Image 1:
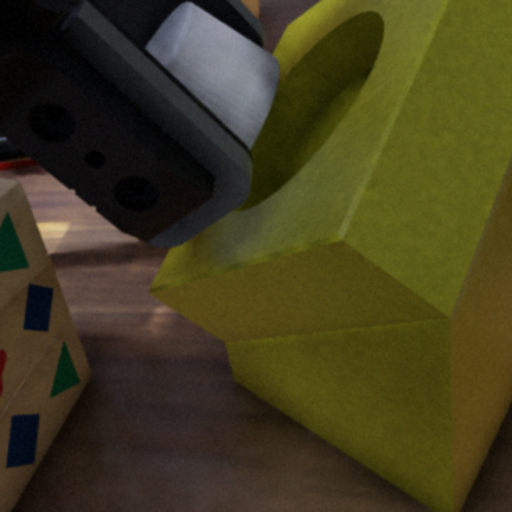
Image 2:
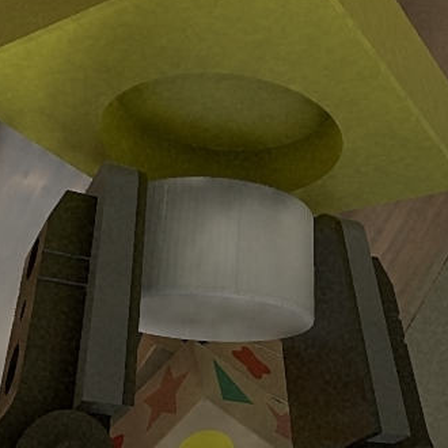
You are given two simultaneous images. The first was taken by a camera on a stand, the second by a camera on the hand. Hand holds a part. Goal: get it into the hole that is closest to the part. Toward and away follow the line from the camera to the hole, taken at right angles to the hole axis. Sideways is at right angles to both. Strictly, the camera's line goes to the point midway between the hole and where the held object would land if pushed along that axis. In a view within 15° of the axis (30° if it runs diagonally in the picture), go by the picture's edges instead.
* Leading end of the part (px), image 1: (219, 146)
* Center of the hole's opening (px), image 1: (296, 112)
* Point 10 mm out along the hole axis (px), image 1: (253, 79)
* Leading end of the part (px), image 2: (213, 215)
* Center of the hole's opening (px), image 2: (220, 144)
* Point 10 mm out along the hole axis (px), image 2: (215, 197)
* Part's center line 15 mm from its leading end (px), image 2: (207, 300)
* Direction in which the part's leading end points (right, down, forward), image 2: [0.05, -0.84, 0.55]
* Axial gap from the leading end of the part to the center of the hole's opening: 8 mm
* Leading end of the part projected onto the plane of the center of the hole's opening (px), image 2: (216, 179)
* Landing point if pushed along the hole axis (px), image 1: (251, 169)
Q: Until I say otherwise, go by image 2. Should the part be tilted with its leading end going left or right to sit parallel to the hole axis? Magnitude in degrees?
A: Right, 1°
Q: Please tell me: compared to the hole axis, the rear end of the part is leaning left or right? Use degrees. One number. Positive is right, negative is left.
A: 1
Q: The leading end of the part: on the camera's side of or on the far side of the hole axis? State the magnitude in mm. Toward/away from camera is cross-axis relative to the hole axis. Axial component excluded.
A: Far side, 13 mm
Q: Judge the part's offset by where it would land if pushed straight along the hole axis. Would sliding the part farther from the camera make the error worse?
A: Yes
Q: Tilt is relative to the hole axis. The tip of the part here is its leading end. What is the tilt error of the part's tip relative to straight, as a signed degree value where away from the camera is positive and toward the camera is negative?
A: -4°
